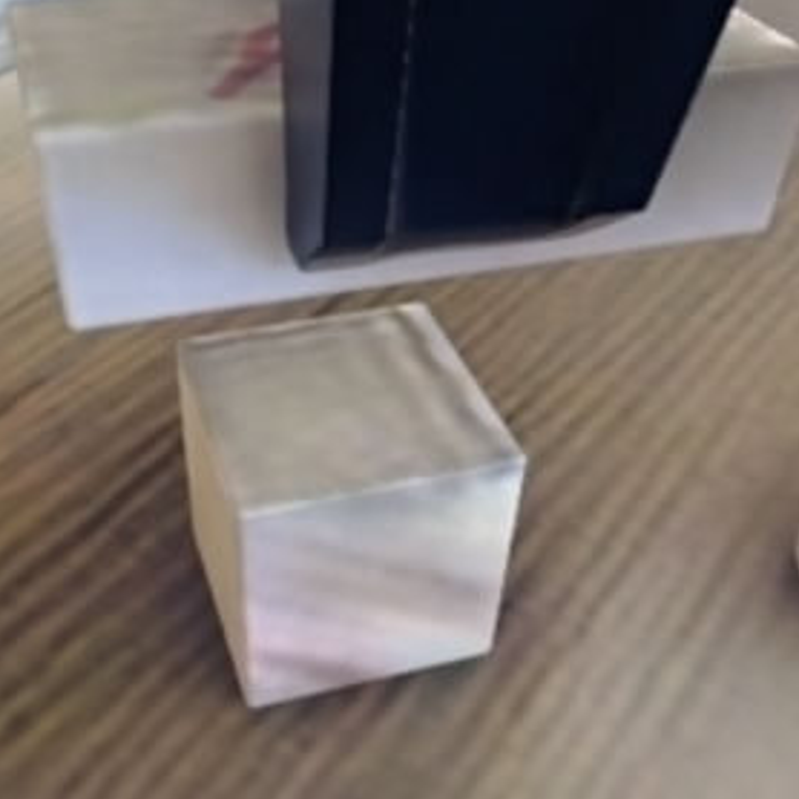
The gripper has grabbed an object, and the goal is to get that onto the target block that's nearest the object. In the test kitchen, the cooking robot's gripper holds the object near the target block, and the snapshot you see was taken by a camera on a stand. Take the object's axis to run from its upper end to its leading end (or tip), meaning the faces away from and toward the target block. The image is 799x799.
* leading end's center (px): (390, 201)
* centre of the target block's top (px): (340, 393)
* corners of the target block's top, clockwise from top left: (171, 335), (425, 297), (531, 457), (232, 516)
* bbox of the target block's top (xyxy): [171, 297, 531, 516]
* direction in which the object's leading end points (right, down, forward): [-0.02, 0.74, 0.68]
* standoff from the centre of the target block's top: 19.4 mm
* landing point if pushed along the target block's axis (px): (381, 377)
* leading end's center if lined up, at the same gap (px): (344, 215)
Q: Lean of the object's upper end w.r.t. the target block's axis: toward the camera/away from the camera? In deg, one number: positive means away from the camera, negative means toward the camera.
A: +1.5
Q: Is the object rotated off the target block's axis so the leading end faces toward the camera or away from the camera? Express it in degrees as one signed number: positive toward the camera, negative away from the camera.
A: +1.5
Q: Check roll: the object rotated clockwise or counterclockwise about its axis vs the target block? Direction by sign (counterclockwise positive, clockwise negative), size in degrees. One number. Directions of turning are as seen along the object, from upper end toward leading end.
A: -0.5
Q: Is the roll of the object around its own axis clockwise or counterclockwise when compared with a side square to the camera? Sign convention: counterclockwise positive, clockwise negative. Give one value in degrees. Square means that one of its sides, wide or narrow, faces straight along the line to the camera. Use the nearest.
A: +19.5
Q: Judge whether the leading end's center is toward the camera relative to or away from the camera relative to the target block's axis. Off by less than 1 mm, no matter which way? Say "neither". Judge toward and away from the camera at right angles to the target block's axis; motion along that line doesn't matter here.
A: away
